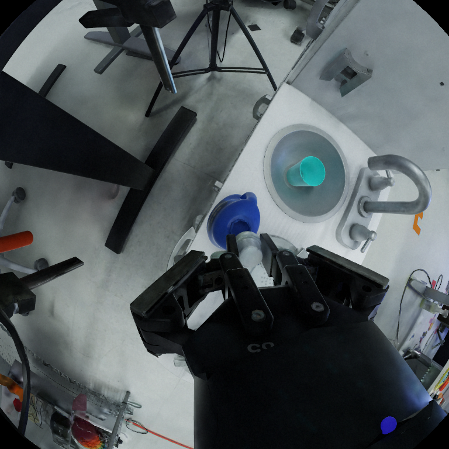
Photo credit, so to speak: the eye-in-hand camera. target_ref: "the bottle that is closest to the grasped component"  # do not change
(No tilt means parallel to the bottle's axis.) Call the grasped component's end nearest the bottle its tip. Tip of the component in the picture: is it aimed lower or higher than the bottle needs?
higher
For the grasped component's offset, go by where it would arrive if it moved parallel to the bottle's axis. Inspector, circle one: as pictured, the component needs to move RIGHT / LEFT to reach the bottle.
Left
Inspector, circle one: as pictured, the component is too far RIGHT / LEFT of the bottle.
Right
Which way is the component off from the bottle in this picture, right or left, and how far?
Right, 3.7 mm
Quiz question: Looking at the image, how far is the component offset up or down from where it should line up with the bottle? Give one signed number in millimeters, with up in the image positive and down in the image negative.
-11.3 mm
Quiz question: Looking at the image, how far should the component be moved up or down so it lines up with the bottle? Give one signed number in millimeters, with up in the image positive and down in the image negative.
+11.3 mm
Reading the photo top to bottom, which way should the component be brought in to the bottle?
Toward the top
